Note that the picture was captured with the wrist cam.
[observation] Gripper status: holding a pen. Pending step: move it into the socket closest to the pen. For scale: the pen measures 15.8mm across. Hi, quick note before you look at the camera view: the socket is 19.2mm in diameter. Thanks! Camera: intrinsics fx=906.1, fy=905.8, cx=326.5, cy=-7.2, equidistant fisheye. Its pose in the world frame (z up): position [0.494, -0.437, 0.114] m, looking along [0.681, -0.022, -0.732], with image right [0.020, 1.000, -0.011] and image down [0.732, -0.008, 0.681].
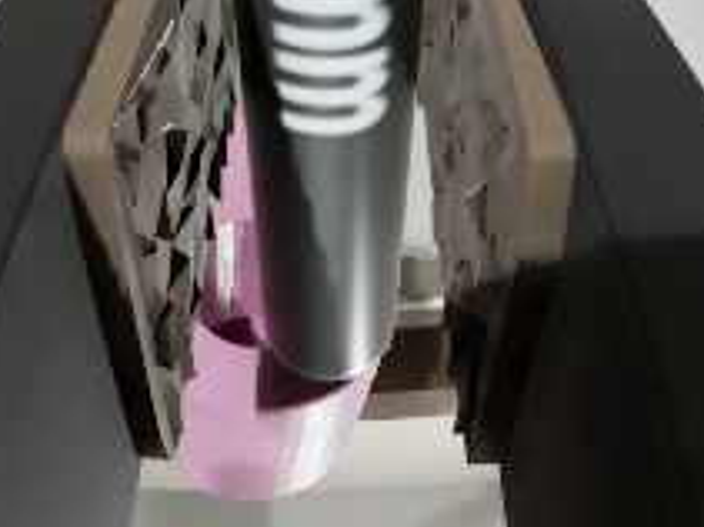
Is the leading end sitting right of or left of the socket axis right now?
Right
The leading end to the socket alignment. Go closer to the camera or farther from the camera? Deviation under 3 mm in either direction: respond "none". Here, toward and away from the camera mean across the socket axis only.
Farther
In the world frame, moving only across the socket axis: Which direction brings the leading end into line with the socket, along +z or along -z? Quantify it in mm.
7.7 mm -z
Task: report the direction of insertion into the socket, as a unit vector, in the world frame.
[0.99, -0.12, 0.00]
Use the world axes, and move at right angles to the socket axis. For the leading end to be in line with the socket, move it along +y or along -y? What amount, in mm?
9.1 mm -y
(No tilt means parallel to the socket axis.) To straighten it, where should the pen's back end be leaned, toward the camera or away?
It should be leaned toward the camera.
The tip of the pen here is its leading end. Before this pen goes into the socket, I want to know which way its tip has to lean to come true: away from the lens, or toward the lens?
Away from the lens
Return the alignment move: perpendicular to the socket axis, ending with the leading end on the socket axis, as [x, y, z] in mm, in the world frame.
[-1.1, -9.1, -7.7]
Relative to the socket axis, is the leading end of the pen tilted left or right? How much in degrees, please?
6.4° right
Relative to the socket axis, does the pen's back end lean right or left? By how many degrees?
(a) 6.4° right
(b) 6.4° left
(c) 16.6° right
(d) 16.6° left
b
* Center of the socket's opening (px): (257, 281)
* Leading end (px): (329, 332)
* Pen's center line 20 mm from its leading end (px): (329, 233)
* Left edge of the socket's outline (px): (184, 269)
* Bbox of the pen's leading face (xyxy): [267, 282, 391, 385]
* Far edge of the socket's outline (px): (268, 220)
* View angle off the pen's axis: 32.1°
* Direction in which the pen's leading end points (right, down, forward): [0.00, 0.80, 0.59]
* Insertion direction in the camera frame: [-0.10, 0.73, 0.68]
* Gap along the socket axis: 2.0 mm
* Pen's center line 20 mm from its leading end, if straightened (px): (348, 251)
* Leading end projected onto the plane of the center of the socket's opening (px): (327, 338)
